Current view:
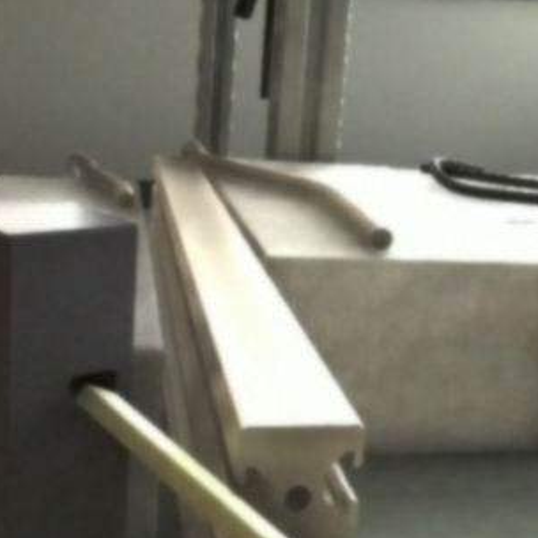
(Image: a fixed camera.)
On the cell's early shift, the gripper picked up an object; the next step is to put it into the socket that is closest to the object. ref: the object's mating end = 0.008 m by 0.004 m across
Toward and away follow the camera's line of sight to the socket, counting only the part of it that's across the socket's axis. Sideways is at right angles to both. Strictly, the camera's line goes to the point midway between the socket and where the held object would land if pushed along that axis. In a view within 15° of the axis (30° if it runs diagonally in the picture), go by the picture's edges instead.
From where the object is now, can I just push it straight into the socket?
No. Swing the object's back end 5 degrees toward the top of the picture and 4 degrees to the near side, pivoting on its leading end. Twist it 27 degrees counterclockwise, as seen from its back end. Shift the object 1.1 mm toward the top of the picture. Then slide it straight in.
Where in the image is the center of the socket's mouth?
(93, 388)
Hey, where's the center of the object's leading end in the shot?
(94, 396)
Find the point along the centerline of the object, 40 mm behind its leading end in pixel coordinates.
(218, 504)
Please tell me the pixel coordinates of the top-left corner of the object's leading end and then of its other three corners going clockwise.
(83, 382), (115, 392), (105, 410), (73, 401)
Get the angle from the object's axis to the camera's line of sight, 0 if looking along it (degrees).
40 degrees
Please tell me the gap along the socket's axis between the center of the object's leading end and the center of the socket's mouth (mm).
2.3 mm
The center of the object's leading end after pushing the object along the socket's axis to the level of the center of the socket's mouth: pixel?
(88, 392)
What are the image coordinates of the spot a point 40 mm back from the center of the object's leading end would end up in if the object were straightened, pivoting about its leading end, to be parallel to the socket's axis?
(222, 479)
